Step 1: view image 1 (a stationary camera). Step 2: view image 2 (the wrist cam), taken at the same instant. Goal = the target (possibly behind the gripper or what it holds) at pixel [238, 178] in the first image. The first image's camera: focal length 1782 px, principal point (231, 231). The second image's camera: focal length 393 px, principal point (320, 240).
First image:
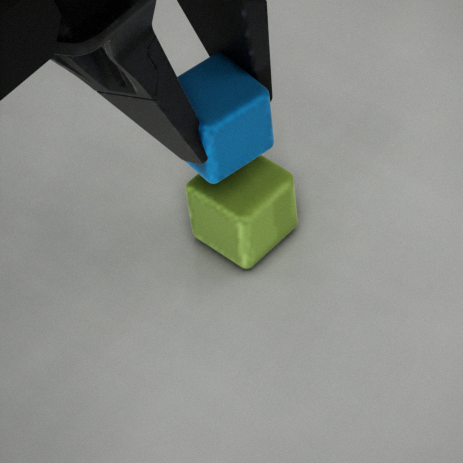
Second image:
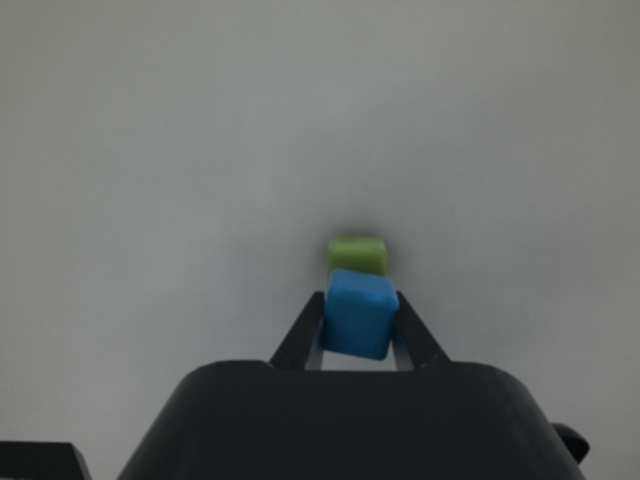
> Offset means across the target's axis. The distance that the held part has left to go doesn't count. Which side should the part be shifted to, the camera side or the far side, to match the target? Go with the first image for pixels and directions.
The camera side, 5 mm.
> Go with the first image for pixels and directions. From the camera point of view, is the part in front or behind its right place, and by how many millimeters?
Behind, 5 mm
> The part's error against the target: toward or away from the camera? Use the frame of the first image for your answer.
Away
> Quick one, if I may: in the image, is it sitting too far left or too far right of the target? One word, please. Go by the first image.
left
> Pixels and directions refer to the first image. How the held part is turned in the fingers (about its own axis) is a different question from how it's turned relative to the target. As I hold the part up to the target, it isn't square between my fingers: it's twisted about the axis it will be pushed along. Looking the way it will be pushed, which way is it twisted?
Clockwise
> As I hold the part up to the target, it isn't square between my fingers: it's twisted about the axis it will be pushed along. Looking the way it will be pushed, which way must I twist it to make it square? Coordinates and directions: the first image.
Counterclockwise
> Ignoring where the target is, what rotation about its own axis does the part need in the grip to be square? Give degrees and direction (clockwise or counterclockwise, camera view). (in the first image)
11.7° counterclockwise
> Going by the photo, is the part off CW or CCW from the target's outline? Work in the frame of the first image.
It's off 9.2° CW.
